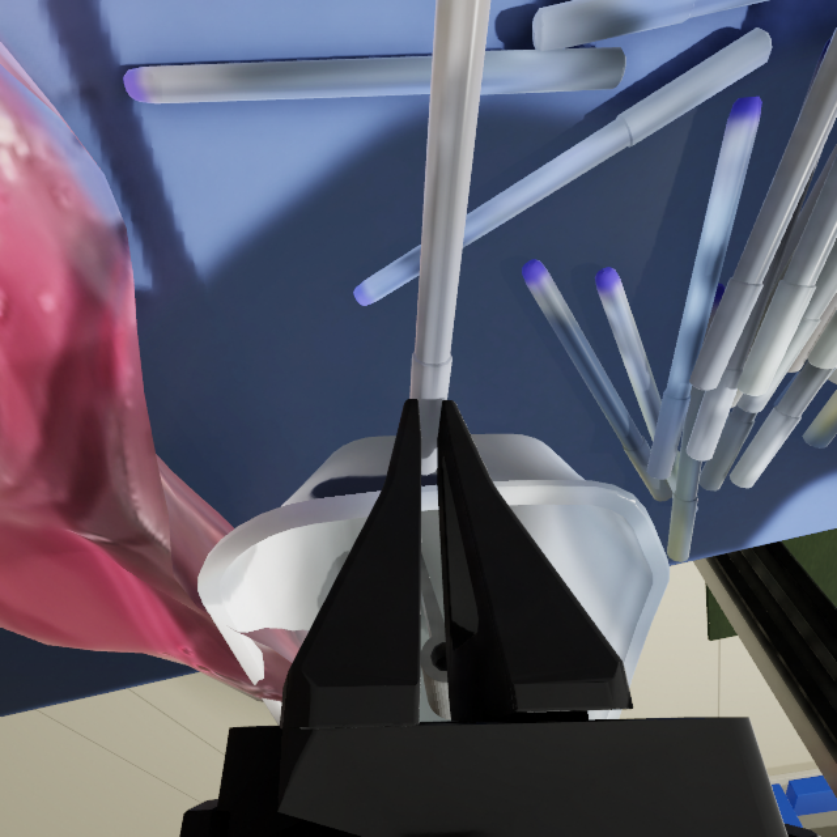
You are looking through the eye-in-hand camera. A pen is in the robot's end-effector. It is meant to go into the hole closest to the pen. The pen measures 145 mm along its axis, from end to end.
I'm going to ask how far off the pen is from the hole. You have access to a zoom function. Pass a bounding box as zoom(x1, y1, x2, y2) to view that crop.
zoom(280, 270, 740, 730)
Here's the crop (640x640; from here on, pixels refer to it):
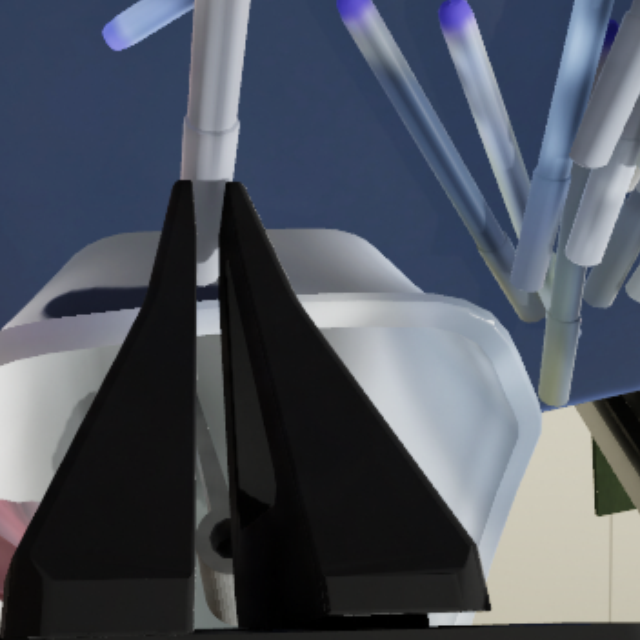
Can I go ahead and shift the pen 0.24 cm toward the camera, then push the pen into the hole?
No. Tilt the pen's rear end 8 deg left and 6 deg away from the camera, pivoting on its leading end. Then make that move, and push it straight in.
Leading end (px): (198,274)
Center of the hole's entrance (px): (230,537)
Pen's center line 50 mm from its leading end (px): (214,82)
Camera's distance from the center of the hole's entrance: 23.9 cm
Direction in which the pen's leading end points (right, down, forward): [-0.05, 0.76, 0.65]
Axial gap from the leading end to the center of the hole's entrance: 10.92 cm
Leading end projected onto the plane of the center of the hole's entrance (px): (230,530)
